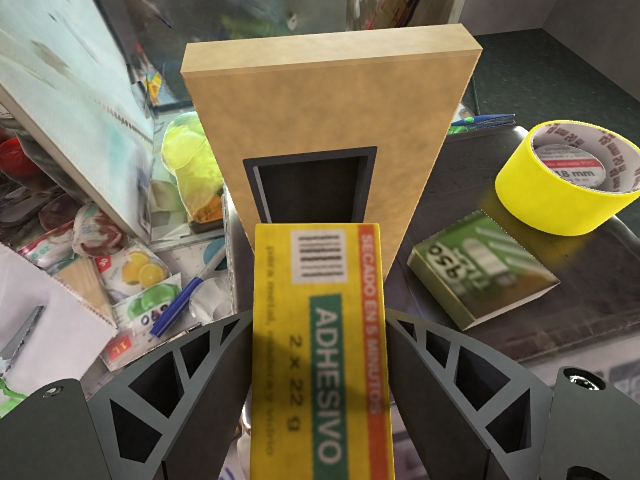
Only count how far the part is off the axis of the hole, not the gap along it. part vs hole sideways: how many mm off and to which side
0.7 mm, left
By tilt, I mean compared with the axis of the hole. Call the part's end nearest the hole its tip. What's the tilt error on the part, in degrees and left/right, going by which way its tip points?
6° right
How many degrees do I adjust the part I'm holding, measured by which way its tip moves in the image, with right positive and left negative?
-6°
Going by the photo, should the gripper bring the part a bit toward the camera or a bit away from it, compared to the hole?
A bit toward the camera, 2.2 mm.
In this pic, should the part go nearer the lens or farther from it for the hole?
Nearer
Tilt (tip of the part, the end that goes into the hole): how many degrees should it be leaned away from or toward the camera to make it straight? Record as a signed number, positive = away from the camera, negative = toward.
21°
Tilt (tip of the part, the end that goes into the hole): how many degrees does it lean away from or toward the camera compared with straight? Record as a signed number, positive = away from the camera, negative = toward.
-21°
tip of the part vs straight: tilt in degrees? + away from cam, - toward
-21°
